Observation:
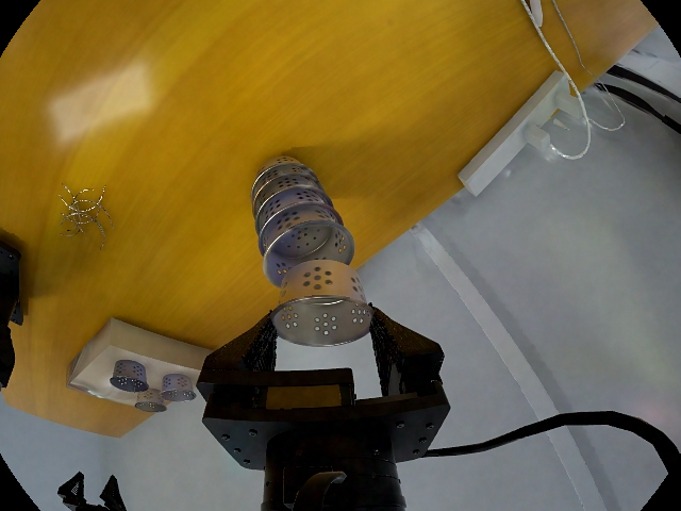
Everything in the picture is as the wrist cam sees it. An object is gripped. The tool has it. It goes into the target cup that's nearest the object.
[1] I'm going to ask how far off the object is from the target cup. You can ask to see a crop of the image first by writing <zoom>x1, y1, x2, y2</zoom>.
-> <zoom>200, 200, 370, 370</zoom>
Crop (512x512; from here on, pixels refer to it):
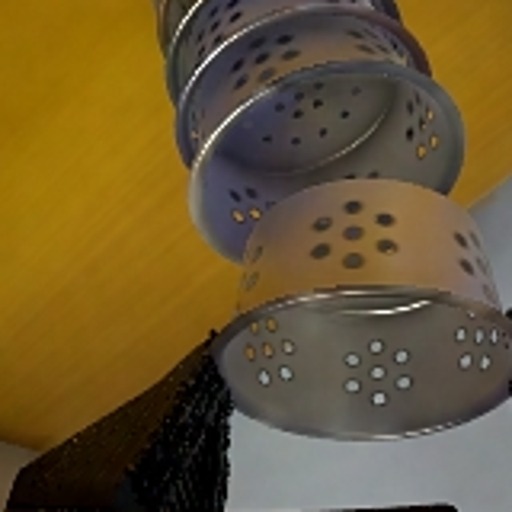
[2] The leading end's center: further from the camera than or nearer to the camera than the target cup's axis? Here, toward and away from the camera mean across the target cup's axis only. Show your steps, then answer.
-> Leading end at x=365, y=251, target cup at x=332, y=180
Gap along the axis ≈ 16.8 mm
Pushed straight in, it lands at x=346, y=204
Its miss has a component of 27.5 px further from the camera
Scale that way ≈ 2.55 px/mm
Offset = 27.5 / 2.55 = 10.8 mm
So: Further
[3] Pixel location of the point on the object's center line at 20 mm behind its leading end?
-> x=367, y=319
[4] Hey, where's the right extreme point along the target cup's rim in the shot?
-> x=455, y=133
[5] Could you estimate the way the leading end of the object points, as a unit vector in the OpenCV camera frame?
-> [-0.07, -0.74, 0.67]
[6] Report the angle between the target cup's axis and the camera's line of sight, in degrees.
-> 47 degrees
